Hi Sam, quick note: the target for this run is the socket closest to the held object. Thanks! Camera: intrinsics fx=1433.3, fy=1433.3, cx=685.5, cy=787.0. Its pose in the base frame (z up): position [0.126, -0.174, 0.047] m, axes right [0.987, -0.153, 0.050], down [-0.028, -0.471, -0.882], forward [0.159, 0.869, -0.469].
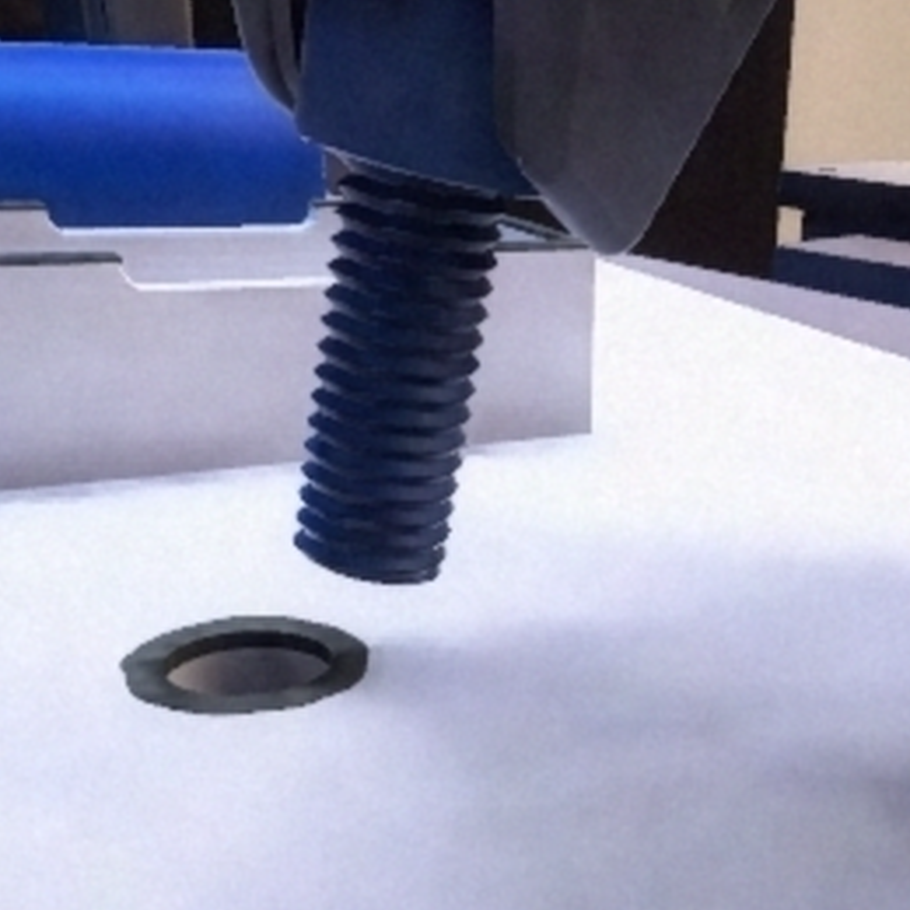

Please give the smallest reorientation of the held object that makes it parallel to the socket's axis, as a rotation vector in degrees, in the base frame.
[0, -11, 0]
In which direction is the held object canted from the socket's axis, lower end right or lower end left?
left
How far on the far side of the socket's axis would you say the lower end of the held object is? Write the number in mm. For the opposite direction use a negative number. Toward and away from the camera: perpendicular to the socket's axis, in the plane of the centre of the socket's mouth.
0.3
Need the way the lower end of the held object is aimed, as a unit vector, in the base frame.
[-0.19, 0.00, -0.98]
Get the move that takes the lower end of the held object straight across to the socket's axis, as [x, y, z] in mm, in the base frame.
[-6.6, -0.9, 0.0]
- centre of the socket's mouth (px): (248, 661)
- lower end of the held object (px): (368, 558)
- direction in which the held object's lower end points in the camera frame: [-0.24, 0.87, 0.43]
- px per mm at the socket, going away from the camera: 7.2
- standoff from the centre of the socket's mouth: 5.5 mm
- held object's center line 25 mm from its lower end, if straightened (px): (339, 35)
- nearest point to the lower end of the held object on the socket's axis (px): (238, 565)
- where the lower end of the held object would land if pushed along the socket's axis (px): (373, 653)
